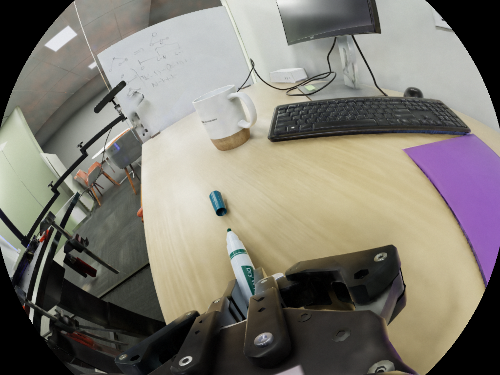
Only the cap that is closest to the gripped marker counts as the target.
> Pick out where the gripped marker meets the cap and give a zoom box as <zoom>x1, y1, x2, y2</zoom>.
<zoom>160, 160, 260, 260</zoom>
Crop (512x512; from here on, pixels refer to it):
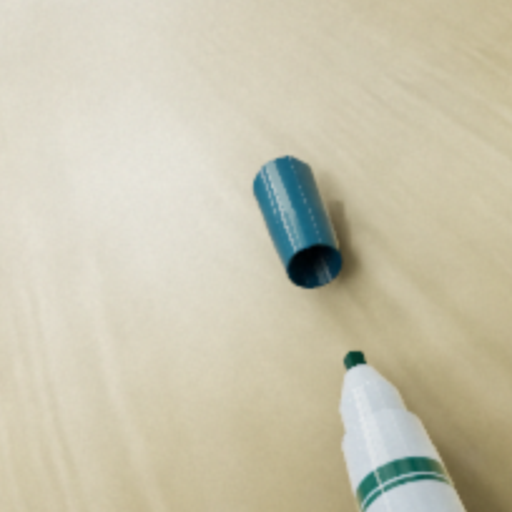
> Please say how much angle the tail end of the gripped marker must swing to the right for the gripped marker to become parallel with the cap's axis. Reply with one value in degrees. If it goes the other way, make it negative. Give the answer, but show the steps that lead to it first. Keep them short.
Leading end at [350, 354]
30 mm back along its center line: [389, 461]
If it were straight, that would be at [395, 464]
The difference has a component of 4.2 px to the left
At about 5.41 px/mm, that's 4.2 / 5.41 = 0.8 mm
Its tail end leans asin(0.8 / 30) = 2° that way, so its leading end points to the right
=> 2
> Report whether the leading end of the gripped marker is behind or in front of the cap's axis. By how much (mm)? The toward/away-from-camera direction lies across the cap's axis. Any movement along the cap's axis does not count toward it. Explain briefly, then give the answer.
Leading end at [350, 354], cap at [314, 266]
Gap along the axis ≈ 33.8 mm
Pushed straight in, it lands at [310, 254]
Its miss has a component of 13.0 px toward the viewer
Scale that way ≈ 3.18 px/mm
Offset = 13.0 / 3.18 = 4.1 mm
=> in front, 4.1 mm
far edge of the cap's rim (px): [322, 285]
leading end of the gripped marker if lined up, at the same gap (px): [354, 366]
